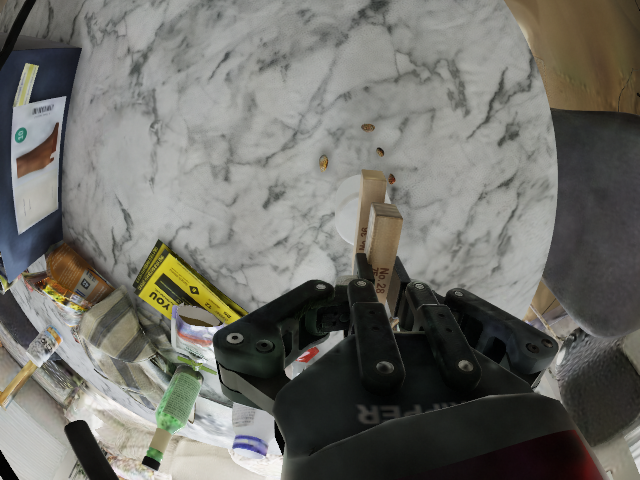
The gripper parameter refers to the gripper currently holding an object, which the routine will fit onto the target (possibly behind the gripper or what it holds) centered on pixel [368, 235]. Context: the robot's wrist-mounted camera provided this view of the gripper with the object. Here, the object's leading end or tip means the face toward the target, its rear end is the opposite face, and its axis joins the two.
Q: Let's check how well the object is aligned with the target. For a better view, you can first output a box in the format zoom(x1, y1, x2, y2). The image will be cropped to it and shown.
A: zoom(260, 130, 510, 380)
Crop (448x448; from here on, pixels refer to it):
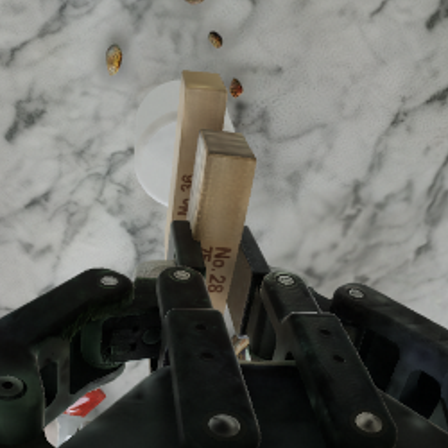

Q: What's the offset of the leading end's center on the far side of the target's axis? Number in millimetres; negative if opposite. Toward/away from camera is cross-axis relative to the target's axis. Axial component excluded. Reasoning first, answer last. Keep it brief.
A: Leading end at x=204, y=232, target at x=195, y=188
Gap along the axis ≈ 12.1 mm
Pushed straight on, it lands at x=201, y=215
Its miss has a component of 27.3 px away from the camera
Scale that way ≈ 2.41 px/mm
Offset = 27.3 / 2.41 = 11.3 mm
Answer: 11.3

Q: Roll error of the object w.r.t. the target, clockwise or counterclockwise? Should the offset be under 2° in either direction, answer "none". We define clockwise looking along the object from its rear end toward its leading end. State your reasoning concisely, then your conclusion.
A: Across its leading end, its midline runs from x=184, y=230 to x=224, y=234
Matched to the target, that would run from x=183, y=230 to x=224, y=233
So it's rolled about 1° clockwise
Answer: none

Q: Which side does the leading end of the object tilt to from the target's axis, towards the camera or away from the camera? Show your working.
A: If it were straight, the object would be seen about 32° from end-on
It's seen about 29° from end-on
Its rear end leans 32 - 29 = 3° towards the camera, so its leading end points away from the camera
Answer: Away

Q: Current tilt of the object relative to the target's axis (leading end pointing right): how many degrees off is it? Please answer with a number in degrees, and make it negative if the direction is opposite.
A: -1

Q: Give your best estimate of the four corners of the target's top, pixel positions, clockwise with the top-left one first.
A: x=184, y=85, x=230, y=89, x=201, y=274, x=163, y=272

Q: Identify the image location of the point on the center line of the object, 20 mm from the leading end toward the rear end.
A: x=210, y=262

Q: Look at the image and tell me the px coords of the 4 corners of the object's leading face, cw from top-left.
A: x=199, y=127, x=243, y=132, x=206, y=318, x=169, y=315

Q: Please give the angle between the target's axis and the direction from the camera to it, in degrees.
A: 27°

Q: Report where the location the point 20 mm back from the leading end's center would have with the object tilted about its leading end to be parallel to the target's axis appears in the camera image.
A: x=209, y=264
